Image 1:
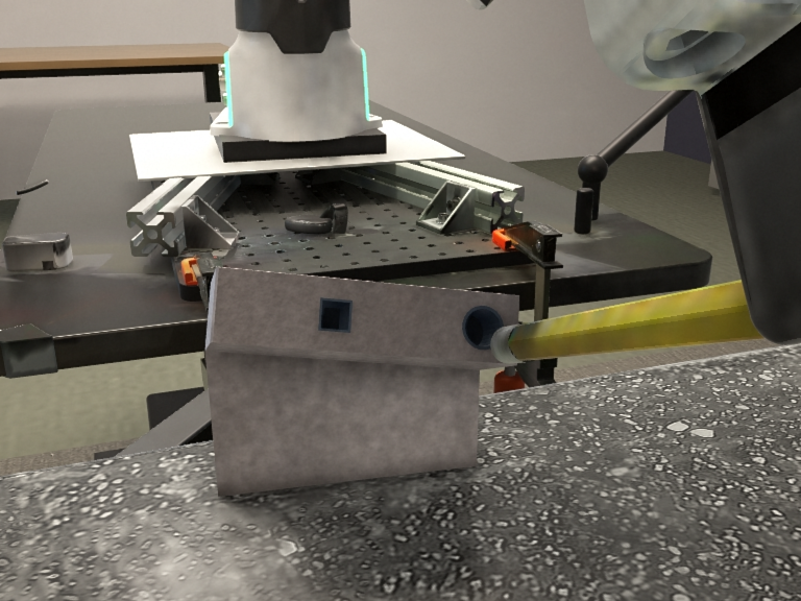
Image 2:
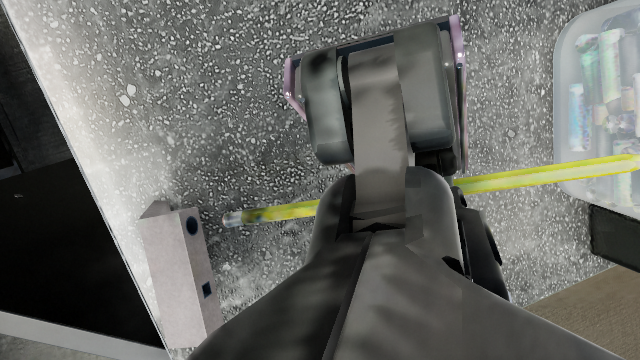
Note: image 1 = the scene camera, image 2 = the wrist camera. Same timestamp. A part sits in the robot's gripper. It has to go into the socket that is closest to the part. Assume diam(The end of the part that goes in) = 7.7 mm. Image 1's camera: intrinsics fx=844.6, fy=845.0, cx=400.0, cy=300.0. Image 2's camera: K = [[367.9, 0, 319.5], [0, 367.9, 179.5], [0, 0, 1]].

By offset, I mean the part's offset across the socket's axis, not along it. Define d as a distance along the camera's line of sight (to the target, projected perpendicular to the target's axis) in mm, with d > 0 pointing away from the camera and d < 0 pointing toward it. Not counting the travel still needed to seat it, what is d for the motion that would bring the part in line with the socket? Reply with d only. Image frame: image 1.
2.7

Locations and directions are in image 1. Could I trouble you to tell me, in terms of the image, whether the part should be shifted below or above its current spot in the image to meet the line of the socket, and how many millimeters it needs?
Above, 4.8 mm

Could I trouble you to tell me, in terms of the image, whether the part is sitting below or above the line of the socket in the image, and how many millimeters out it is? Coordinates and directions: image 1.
Below, 4.8 mm

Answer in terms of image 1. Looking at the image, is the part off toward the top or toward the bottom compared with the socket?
It's off toward the bottom of the image.

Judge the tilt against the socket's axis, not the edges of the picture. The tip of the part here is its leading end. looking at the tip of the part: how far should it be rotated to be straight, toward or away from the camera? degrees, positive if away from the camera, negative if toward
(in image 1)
-2°

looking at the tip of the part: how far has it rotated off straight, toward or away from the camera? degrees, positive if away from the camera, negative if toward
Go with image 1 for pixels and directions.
+2°
